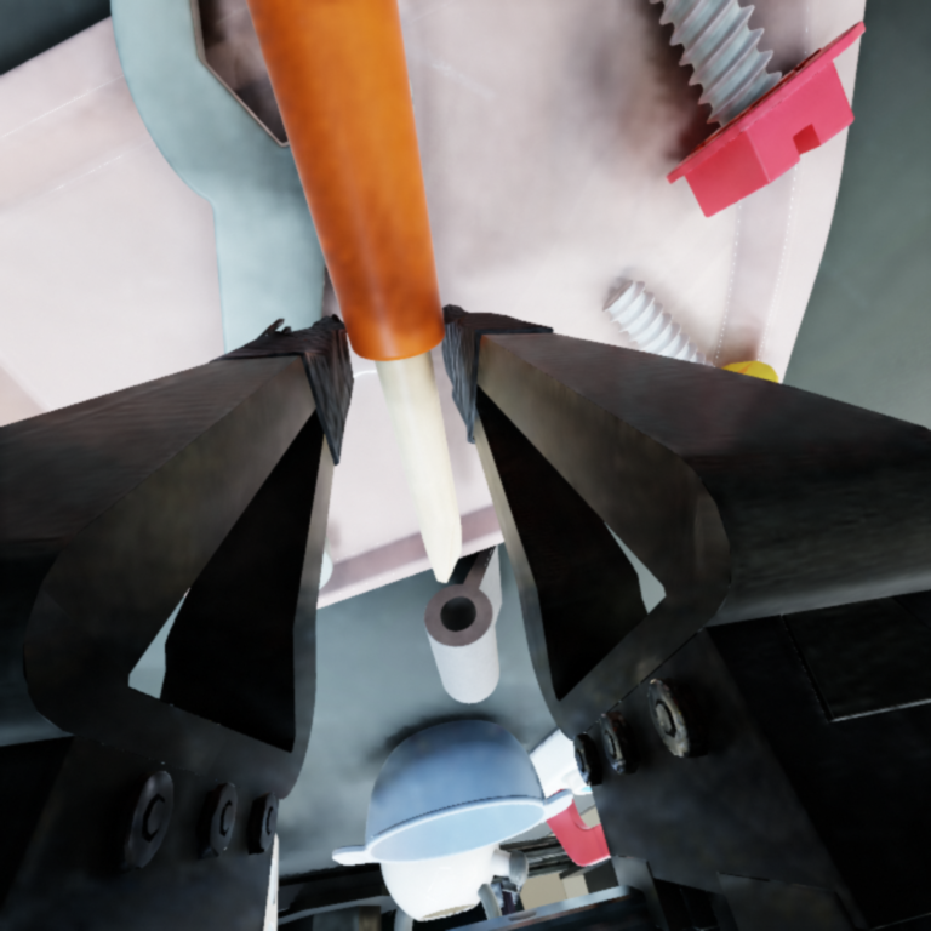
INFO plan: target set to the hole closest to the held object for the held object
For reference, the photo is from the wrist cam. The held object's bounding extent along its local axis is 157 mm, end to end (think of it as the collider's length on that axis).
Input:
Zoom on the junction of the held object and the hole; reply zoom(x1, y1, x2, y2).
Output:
zoom(350, 450, 570, 670)
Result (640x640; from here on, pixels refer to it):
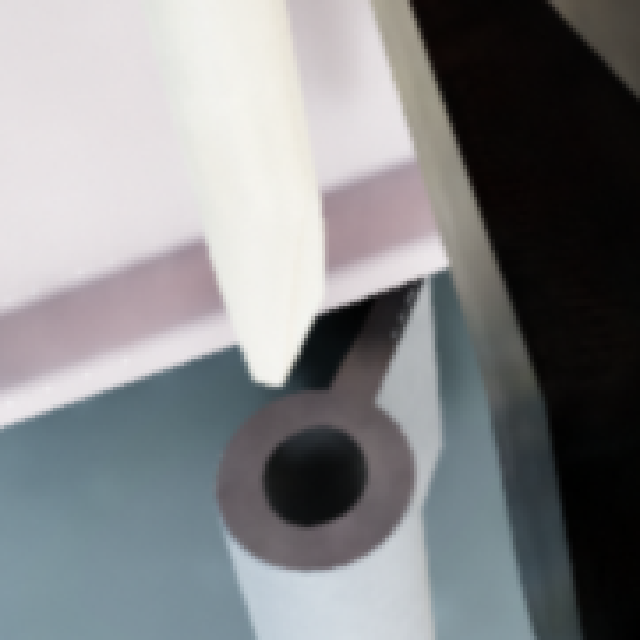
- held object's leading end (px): (289, 339)
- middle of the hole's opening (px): (315, 474)
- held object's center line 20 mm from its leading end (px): (263, 222)
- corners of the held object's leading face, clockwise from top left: (296, 292), (325, 299), (283, 390), (251, 382)
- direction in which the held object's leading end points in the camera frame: [0.11, 0.77, 0.63]
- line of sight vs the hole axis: 32°
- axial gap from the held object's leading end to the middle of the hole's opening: 23.8 mm
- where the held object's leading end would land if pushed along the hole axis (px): (313, 455)
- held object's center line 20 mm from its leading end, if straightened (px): (265, 220)

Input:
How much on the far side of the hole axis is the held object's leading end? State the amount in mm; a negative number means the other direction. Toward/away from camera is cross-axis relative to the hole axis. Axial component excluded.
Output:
2.7

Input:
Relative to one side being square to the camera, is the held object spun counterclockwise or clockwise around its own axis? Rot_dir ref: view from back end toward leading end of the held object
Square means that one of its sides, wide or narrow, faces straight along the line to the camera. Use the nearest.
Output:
clockwise

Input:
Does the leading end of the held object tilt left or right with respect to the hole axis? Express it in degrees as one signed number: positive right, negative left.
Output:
1
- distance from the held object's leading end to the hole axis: 2.7 mm
